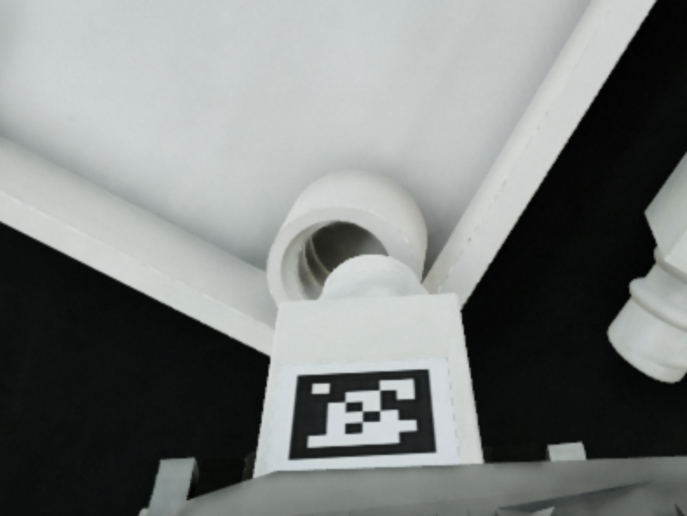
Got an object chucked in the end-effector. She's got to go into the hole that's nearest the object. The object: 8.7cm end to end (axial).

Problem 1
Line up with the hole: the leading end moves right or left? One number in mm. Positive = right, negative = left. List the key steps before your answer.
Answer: Leading end at [372, 296], hole at [338, 274]
Gap along the axis ≈ 12.0 mm
Pushed straight in, it lands at [378, 273]
Its miss has a component of 38.1 px right
Scale that way ≈ 4.81 px/mm
Offset = 38.1 / 4.81 = 7.9 mm
So: -7.9
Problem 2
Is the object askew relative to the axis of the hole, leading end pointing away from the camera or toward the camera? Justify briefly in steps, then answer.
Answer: Leading end at [372, 296]
50 mm back along its center line: [374, 459]
If it were straight, that would be at [336, 431]
The difference has a component of 17.9 px away from the camera
At about 5.46 px/mm, that's 17.9 / 5.46 = 3.3 mm
Its tail end leans asin(3.3 / 50) = 4° that way, so its leading end points toward the camera
So: toward
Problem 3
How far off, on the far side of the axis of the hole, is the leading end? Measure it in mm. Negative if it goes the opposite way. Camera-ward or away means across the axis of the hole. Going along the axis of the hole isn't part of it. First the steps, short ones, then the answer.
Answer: Leading end at [372, 296], hole at [338, 274]
Gap along the axis ≈ 12.0 mm
Pushed straight in, it lands at [378, 273]
Its miss has a component of 13.0 px toward the camera
Scale that way ≈ 4.39 px/mm
Offset = 13.0 / 4.39 = 3.0 mm
So: -3.0
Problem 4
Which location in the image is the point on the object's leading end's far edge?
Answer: [358, 338]
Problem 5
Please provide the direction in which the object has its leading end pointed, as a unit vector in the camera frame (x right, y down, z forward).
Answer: [-0.04, -0.55, 0.83]
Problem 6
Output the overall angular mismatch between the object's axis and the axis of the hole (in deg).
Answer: 9 deg
